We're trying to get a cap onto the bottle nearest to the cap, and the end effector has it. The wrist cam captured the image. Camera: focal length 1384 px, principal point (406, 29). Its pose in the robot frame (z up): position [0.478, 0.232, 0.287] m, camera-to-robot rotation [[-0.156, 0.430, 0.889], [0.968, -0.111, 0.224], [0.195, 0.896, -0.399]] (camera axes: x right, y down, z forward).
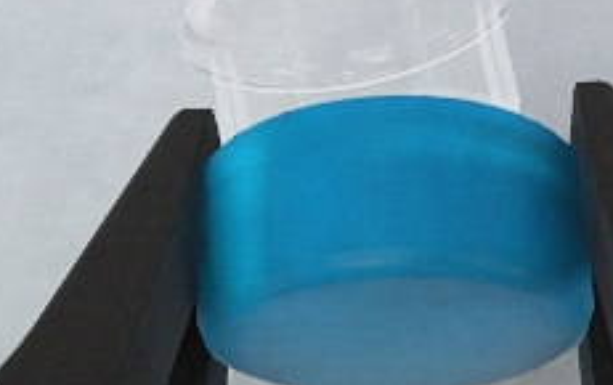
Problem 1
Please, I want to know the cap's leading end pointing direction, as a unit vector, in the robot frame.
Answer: [0.10, 0.18, -0.98]

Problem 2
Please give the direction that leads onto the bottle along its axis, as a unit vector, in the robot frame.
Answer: [0.00, 0.00, -1.00]

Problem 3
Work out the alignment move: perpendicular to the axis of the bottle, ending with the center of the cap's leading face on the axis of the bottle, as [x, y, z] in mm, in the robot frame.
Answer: [0.3, -0.6, 0.0]

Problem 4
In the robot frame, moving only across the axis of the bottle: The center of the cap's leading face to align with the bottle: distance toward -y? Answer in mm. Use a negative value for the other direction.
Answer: 1

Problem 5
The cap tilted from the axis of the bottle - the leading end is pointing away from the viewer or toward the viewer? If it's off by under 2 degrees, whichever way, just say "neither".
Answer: Away

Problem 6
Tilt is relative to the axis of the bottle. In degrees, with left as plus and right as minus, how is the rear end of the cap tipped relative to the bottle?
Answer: +9°

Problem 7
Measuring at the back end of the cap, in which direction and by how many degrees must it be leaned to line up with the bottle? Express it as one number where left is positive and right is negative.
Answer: -9°

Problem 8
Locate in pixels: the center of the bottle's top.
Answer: (377, 149)

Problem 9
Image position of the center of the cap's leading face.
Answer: (391, 182)

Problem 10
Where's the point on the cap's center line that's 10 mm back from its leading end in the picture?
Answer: (395, 293)

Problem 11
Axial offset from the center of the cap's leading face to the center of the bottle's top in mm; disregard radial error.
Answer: 3 mm

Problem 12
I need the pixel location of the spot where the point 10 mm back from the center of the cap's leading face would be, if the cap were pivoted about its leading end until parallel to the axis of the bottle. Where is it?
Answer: (414, 295)

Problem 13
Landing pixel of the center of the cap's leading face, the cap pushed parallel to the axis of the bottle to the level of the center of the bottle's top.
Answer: (384, 147)

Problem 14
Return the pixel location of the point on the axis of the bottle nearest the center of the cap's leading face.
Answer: (384, 184)
